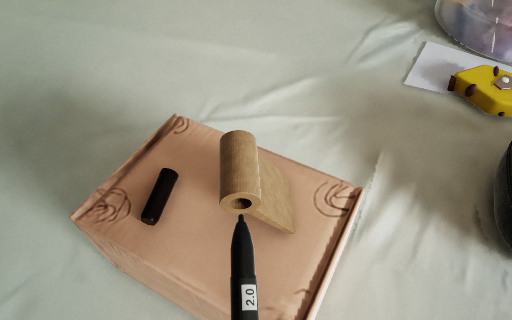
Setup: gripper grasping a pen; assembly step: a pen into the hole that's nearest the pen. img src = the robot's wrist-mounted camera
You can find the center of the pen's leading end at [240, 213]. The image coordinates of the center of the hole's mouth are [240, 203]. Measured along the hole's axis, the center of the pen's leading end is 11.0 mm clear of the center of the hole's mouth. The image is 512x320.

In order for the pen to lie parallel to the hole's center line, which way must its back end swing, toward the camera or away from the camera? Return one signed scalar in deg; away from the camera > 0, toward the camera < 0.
-8
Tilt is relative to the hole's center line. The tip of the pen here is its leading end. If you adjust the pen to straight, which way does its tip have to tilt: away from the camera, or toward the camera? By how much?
Away from the camera, 8 degrees
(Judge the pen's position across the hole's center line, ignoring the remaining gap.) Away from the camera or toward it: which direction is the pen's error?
Toward the camera.
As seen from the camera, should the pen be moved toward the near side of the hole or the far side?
far
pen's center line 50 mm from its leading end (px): [244, 300]
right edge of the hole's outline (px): [251, 203]
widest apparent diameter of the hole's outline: 23 px
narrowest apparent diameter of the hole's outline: 11 px
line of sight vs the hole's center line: 60 degrees
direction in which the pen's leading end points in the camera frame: [-0.06, -0.88, 0.48]
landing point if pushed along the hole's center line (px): [240, 197]
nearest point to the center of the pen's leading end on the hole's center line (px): [241, 219]
